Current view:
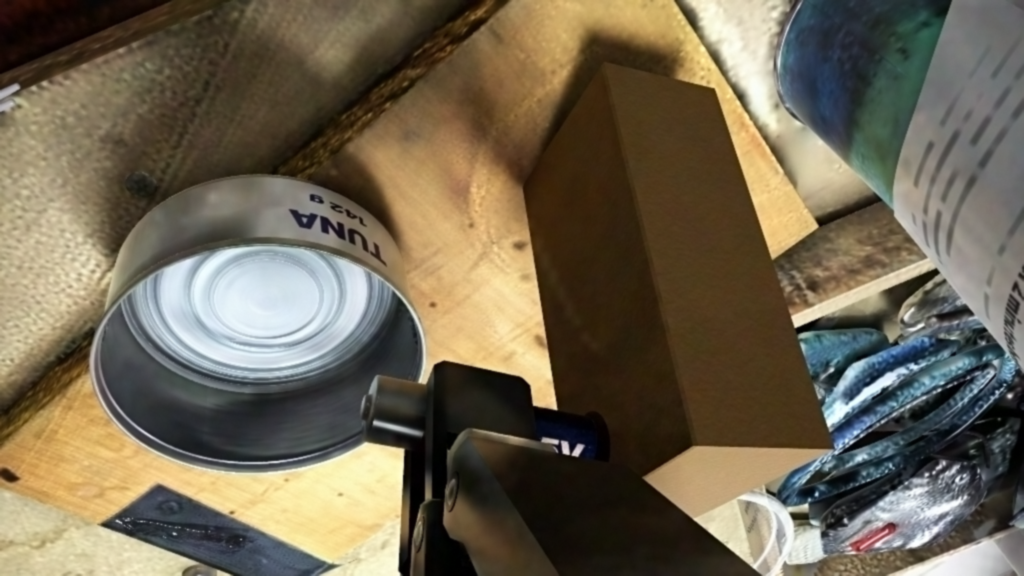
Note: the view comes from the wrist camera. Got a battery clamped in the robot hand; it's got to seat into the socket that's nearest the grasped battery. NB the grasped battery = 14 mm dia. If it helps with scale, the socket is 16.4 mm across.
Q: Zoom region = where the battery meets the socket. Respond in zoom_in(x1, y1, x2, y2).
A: zoom_in(370, 246, 700, 576)
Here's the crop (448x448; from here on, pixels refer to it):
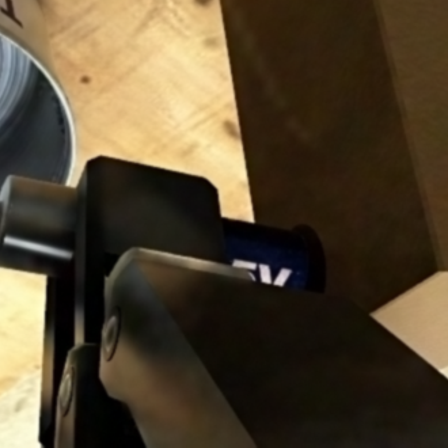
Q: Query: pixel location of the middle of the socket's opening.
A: (301, 272)
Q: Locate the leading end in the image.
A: (291, 273)
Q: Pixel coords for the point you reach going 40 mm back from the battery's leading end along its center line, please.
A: (56, 230)
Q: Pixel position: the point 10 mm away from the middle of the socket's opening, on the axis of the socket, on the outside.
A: (249, 271)
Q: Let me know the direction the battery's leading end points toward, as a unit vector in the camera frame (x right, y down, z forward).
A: [0.94, 0.22, 0.27]
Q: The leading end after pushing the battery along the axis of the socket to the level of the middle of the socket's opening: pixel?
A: (317, 274)
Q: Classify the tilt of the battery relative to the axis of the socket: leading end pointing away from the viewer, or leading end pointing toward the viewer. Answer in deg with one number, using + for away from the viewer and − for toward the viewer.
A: -6
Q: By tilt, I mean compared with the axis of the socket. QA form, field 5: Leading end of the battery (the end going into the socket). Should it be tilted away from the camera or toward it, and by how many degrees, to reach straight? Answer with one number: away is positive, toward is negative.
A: 6°
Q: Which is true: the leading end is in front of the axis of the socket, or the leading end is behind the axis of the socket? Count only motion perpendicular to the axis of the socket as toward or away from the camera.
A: in front
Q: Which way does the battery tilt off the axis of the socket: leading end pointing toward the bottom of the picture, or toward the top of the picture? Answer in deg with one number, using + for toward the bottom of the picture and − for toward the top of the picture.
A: 8
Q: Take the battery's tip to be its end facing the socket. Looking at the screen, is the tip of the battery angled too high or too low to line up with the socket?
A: Too low
